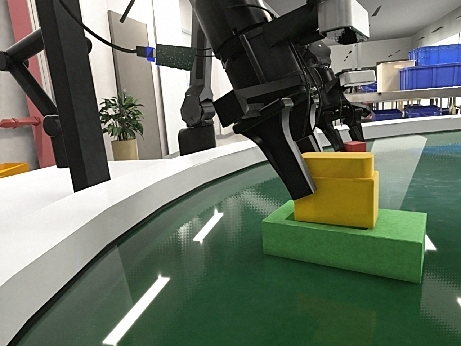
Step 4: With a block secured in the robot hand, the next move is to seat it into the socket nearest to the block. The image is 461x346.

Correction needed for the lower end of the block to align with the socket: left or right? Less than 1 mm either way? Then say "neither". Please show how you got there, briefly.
Leading end at (335, 217), socket at (329, 217)
Gap along the axis ≈ 0.5 mm
Pushed straight in, it lands at (335, 218)
Its miss has a component of 6.9 px right
Scale that way ≈ 1.22 px/mm
Offset = 6.9 / 1.22 = 5.7 mm
Answer: left
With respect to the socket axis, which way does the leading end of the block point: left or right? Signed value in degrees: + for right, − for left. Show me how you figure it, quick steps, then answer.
Leading end at (335, 217)
50 mm back along its center line: (334, 160)
If it were straight, that would be at (335, 160)
The difference has a component of 0.6 px left
At about 1.27 px/mm, that's 0.6 / 1.27 = 0.5 mm
Its top leans asin(0.5 / 50) = 1° that way, so its leading end points right
Answer: +1
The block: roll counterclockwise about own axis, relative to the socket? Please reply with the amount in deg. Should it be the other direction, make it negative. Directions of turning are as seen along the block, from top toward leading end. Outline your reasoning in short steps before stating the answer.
Across its leading end, its midline runs from (299, 214) to (376, 221)
Matched to the socket, that would run from (300, 214) to (375, 222)
So it's rolled about 2° counterclockwise
Answer: +2
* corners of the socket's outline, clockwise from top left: (284, 219), (298, 207), (375, 215), (366, 230)
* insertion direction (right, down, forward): [0.07, 0.97, 0.21]
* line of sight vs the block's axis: 70 degrees
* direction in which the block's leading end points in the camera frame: [0.08, 0.97, 0.21]
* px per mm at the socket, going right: 1.2
